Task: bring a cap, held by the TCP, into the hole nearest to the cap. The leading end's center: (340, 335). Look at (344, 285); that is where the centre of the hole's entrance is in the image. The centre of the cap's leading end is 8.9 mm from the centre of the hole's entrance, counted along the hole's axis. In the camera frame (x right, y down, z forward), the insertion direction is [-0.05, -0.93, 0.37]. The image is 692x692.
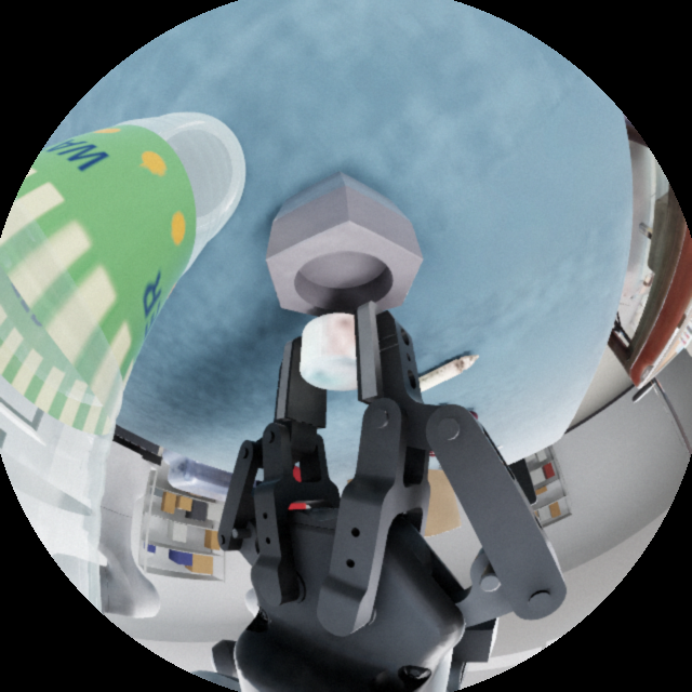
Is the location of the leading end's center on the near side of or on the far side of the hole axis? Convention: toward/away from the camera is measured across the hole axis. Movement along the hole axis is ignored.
far side
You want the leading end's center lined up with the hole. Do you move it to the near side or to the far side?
near side
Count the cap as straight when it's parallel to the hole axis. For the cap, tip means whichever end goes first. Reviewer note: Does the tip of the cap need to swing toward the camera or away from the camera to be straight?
The tip needs to swing 10° toward the camera.
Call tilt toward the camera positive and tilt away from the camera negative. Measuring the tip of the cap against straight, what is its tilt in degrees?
-10°
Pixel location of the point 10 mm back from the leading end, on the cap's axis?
(339, 355)
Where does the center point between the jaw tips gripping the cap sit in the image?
(338, 344)
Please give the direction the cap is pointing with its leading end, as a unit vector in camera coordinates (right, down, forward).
[0.01, -0.84, 0.54]
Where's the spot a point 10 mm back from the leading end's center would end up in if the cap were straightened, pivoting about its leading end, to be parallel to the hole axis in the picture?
(341, 357)
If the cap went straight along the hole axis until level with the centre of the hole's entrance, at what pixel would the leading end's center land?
(339, 317)
